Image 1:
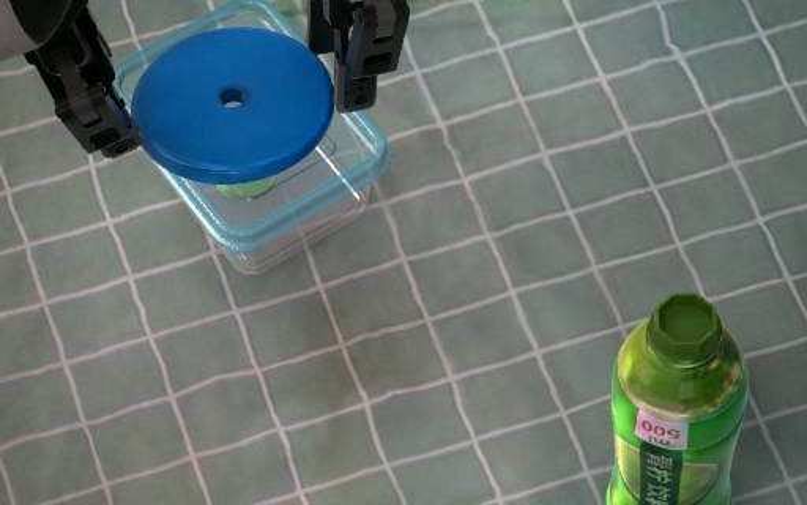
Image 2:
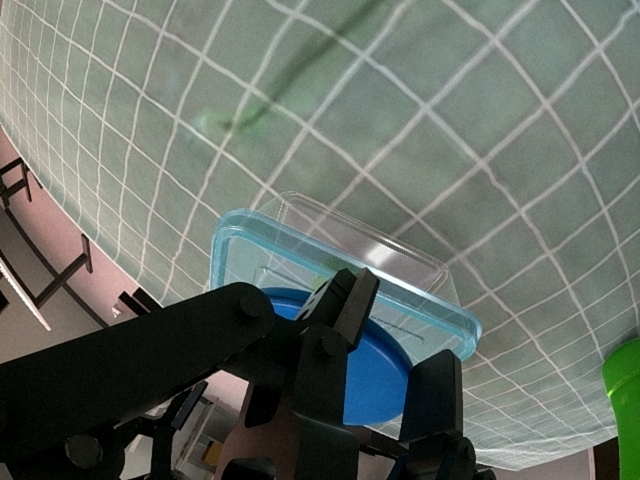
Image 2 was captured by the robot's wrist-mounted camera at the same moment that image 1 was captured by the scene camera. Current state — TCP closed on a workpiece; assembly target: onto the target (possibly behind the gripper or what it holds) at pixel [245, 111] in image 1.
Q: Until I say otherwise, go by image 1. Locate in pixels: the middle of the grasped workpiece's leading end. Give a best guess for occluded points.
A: (233, 111)
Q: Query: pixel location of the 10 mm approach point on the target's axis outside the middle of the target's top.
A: (244, 100)
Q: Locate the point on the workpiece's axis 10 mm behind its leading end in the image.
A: (231, 98)
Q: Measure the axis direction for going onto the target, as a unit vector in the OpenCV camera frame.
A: [0.02, 0.55, 0.84]
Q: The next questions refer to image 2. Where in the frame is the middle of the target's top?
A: (322, 343)
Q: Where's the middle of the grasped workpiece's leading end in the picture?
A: (315, 363)
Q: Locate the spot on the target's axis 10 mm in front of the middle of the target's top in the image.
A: (316, 359)
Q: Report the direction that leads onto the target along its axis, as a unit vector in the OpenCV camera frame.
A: [0.28, -0.57, 0.77]
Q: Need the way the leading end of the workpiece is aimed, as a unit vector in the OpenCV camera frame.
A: [0.37, -0.49, 0.79]
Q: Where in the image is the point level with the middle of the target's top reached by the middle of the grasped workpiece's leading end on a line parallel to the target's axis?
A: (319, 350)
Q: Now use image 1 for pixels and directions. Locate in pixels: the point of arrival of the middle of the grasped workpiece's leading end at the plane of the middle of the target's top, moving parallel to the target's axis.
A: (234, 120)
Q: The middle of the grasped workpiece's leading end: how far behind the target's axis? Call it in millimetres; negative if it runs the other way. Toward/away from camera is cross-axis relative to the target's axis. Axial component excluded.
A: -4.9
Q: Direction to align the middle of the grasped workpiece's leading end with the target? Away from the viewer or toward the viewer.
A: Away
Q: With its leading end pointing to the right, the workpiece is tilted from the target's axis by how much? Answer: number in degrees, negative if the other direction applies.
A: 1
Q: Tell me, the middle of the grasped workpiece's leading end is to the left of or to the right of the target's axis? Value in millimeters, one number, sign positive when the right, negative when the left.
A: -6.5
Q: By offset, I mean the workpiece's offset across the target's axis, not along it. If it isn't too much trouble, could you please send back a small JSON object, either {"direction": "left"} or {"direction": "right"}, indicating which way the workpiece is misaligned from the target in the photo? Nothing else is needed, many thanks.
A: {"direction": "left"}
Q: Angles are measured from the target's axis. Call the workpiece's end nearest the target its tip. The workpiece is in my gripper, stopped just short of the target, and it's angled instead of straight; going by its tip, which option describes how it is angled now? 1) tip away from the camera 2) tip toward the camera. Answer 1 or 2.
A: 2
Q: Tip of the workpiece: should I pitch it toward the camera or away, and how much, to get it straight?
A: Away, 7°
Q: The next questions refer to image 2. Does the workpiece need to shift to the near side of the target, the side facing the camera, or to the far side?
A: near
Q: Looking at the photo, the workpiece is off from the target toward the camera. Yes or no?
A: No
